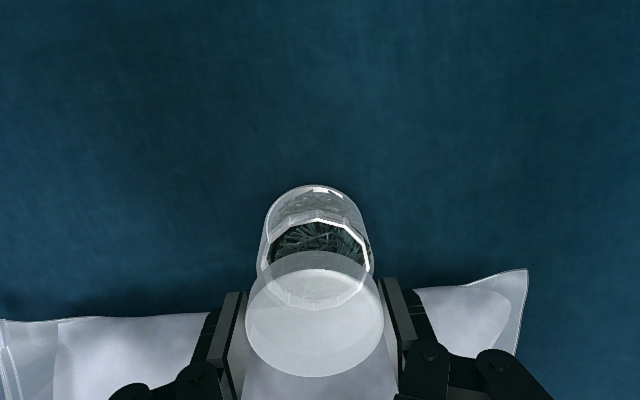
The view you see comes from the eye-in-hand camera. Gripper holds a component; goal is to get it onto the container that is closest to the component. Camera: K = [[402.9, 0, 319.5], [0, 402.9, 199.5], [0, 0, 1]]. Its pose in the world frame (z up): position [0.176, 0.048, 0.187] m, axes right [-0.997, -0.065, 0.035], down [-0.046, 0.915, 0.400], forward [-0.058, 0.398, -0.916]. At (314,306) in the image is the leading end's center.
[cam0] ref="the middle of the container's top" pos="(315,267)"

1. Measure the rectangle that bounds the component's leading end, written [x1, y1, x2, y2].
[248, 250, 379, 355]
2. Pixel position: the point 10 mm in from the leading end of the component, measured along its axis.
(314,323)
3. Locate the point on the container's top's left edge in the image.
(261,269)
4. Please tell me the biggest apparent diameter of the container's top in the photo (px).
107 px
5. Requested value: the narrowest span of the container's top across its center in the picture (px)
90 px
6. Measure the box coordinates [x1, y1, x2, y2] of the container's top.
[261, 219, 367, 310]
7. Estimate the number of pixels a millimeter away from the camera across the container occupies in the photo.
1.9
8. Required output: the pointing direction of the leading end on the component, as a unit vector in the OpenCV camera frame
[-0.03, -0.42, 0.91]
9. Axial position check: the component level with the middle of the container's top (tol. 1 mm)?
no
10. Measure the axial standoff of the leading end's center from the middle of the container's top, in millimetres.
15.4 mm
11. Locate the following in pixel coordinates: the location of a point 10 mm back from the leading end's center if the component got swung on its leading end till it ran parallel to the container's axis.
(314,323)
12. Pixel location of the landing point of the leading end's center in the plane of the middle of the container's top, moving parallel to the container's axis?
(313,284)
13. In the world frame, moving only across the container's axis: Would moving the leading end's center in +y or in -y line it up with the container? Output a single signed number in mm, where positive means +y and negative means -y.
-9.1
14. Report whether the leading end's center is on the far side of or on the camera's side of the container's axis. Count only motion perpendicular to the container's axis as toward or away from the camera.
far side
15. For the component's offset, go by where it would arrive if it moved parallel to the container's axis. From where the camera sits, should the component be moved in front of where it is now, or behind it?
in front
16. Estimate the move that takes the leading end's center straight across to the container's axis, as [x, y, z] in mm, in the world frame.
[-0.3, -9.1, 0.0]
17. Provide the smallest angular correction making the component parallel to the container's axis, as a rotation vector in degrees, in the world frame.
[1, 0, 0]
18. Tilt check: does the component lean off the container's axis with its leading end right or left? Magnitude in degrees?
0°
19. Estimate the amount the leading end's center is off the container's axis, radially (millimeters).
9.1 mm
